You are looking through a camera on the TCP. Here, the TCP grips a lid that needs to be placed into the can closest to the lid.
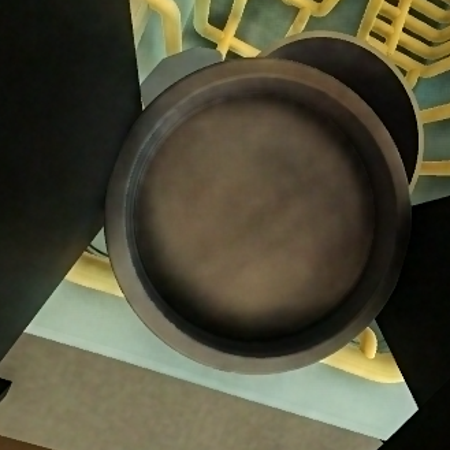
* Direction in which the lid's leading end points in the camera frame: [-0.23, -0.05, 0.97]
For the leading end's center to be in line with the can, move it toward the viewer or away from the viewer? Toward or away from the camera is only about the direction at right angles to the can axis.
Away
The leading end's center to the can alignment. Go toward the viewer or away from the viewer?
Away
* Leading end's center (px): [262, 218]
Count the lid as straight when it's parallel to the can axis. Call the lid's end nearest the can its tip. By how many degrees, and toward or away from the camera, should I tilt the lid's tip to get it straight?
2 degrees, away from the camera.
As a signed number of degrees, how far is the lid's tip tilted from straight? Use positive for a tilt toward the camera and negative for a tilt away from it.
+2°
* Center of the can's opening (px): [327, 141]
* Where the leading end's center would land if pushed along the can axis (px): [247, 216]
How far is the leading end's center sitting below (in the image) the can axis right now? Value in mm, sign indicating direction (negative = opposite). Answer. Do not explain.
+14.8
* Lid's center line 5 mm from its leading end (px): [268, 219]
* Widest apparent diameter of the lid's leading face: 252 px
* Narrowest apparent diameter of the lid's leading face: 243 px
